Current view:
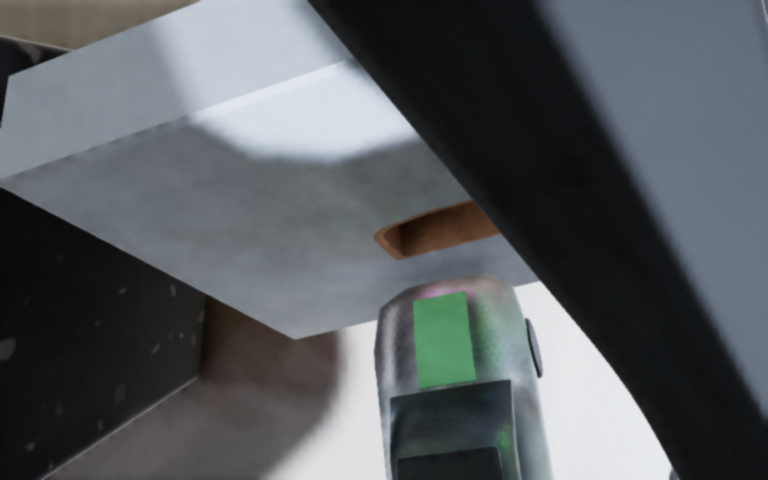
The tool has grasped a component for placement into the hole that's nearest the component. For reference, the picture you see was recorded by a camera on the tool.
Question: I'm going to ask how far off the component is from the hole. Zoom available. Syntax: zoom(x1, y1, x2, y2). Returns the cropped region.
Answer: zoom(230, 60, 650, 480)
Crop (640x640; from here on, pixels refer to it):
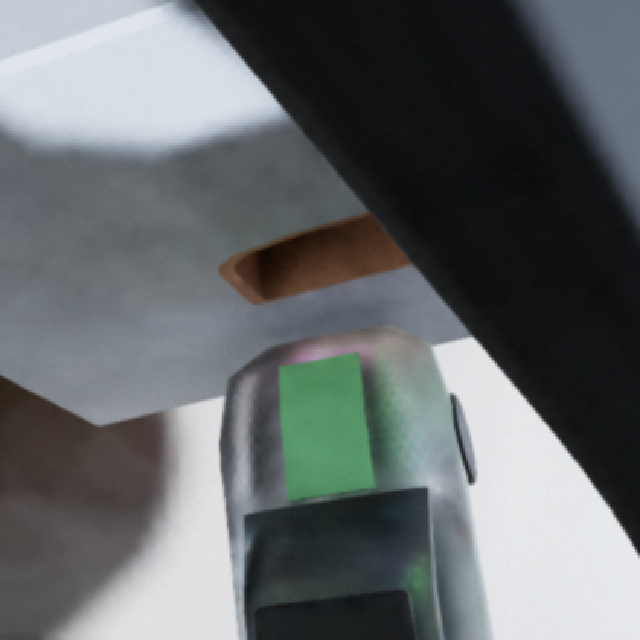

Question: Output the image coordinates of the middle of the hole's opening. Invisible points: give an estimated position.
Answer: [365, 247]

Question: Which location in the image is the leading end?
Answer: [326, 340]

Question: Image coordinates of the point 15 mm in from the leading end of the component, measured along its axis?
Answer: [345, 479]

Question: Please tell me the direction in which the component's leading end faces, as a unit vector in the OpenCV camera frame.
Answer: [-0.08, -0.89, 0.45]

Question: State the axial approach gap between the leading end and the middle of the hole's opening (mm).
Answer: 4.8

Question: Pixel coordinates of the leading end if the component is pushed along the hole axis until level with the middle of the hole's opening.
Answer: [318, 300]

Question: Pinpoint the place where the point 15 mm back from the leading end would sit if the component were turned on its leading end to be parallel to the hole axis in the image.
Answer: [354, 479]

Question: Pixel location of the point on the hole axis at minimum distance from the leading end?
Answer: [375, 291]

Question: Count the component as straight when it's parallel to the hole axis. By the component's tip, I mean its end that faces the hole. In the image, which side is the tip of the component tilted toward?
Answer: Right

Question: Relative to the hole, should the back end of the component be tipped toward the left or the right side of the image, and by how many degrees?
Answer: Toward the right side, 3.2 degrees

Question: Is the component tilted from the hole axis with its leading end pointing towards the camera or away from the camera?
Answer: away

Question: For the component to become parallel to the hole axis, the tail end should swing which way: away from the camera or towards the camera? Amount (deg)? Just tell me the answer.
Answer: 2.1° away

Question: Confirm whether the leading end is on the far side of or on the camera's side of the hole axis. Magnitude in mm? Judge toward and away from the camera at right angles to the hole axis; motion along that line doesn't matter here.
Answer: 10.8 mm to the far side

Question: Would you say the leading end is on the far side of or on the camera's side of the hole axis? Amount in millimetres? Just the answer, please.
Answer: 10.8 mm to the far side

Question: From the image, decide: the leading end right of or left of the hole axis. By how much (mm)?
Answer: 5.9 mm left

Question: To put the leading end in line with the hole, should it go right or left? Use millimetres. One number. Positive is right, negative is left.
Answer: 5.9
